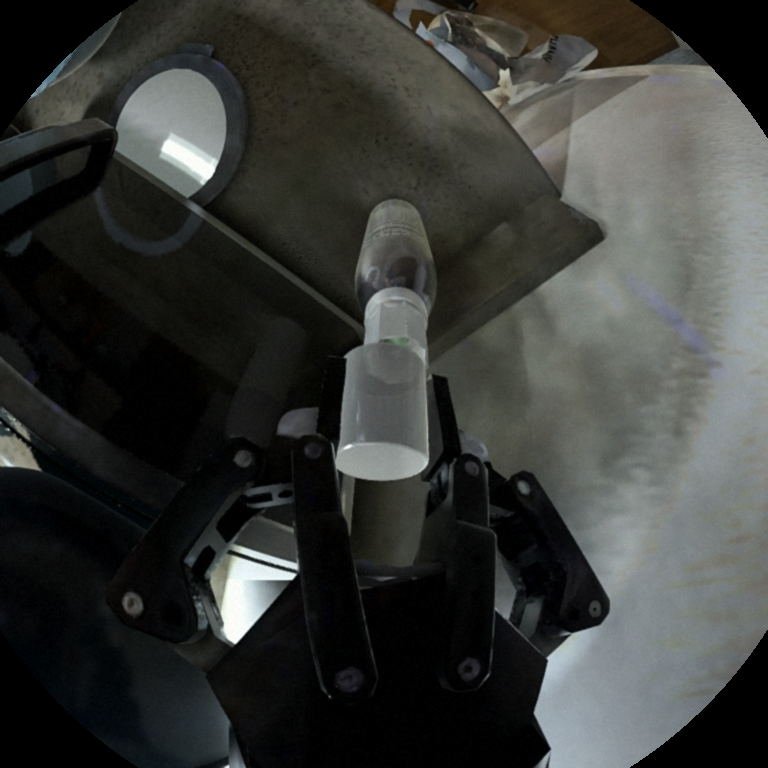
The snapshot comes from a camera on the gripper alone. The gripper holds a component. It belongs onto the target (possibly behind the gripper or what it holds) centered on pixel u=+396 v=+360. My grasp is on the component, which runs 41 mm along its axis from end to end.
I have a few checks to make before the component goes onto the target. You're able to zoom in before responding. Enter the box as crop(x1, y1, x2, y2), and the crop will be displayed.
crop(260, 280, 500, 520)
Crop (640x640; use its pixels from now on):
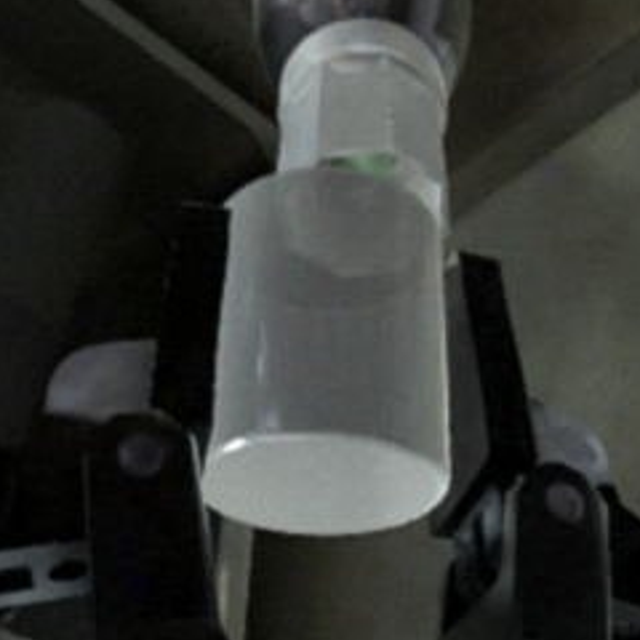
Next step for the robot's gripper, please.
Swing the component's rear end 7° toward the camera, pivoting on its leading end. Shift the component 5.9 mm right. Then slide it straight on.
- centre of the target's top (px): (363, 215)
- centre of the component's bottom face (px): (326, 247)
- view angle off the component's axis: 50°
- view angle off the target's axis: 41°
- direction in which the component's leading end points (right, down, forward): [0.02, -0.79, 0.61]
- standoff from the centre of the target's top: 9.2 mm
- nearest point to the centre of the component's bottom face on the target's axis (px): (363, 254)
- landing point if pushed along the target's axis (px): (327, 209)
